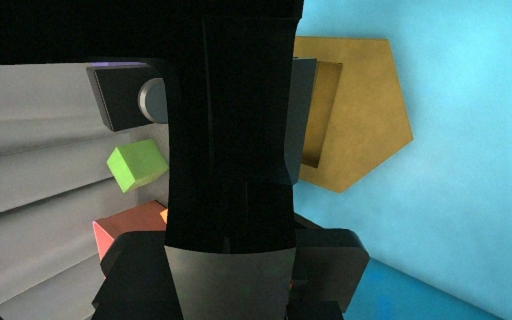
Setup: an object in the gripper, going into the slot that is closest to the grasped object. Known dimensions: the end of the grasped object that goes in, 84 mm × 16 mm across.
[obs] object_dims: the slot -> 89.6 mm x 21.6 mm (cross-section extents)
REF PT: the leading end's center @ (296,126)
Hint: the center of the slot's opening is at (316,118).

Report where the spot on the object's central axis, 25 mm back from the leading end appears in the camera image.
(272,136)
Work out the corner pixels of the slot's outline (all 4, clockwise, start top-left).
(315,60), (343,63), (317,168), (295,161)
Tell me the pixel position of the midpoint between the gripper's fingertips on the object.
(245,193)
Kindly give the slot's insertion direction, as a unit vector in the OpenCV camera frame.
[0.53, -0.29, 0.79]
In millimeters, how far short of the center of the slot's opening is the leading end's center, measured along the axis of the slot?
Unclear at this size: roughly 35 to 56 mm. A closer look would help.
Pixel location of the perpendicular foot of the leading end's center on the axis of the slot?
(294,128)
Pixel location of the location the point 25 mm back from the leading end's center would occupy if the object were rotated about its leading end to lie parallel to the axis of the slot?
(279,133)
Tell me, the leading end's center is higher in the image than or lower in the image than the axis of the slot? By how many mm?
1.0 mm higher
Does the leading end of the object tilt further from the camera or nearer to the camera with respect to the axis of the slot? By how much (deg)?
12° nearer
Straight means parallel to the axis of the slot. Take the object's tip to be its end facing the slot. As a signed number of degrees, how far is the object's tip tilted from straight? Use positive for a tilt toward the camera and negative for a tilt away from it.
+12°
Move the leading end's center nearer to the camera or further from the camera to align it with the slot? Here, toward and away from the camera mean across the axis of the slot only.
further
